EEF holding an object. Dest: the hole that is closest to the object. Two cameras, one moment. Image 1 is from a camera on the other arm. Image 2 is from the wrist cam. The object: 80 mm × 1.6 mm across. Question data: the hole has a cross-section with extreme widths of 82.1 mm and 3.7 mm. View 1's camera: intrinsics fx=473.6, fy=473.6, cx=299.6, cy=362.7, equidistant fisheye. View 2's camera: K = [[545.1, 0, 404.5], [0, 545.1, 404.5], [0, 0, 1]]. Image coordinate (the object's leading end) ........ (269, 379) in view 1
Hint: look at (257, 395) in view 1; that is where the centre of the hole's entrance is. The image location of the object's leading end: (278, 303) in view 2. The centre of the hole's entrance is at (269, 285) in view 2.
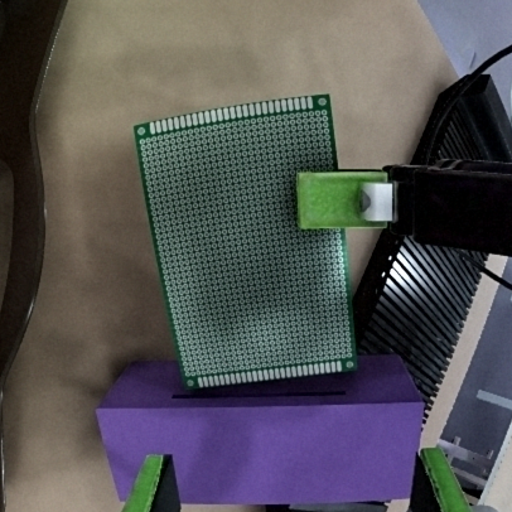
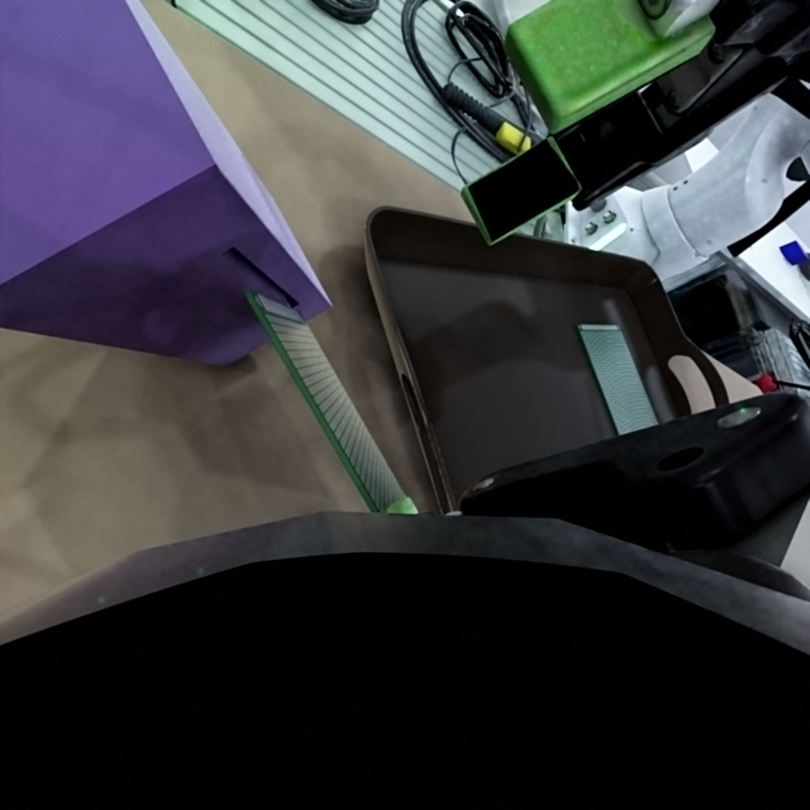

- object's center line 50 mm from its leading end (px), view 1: (252, 272)
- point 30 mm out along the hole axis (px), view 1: (253, 334)
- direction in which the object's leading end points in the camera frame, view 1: [0.12, 0.91, 0.40]
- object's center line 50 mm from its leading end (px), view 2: (358, 443)
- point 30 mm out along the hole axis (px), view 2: (315, 367)
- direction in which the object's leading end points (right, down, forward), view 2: [-0.49, -0.87, -0.11]
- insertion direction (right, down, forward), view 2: [-0.48, -0.87, -0.01]
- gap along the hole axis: 8.1 mm
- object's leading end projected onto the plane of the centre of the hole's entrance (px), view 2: (265, 280)
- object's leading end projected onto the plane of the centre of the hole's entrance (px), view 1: (270, 395)
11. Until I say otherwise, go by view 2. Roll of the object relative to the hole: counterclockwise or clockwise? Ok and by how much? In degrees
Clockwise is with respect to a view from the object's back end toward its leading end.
0°
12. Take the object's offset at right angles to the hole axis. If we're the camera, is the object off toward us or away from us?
toward us
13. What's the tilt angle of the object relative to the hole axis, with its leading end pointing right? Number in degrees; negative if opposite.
-1
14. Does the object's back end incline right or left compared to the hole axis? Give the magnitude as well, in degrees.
right, 1°
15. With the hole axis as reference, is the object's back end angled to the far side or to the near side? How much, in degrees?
far side, 6°
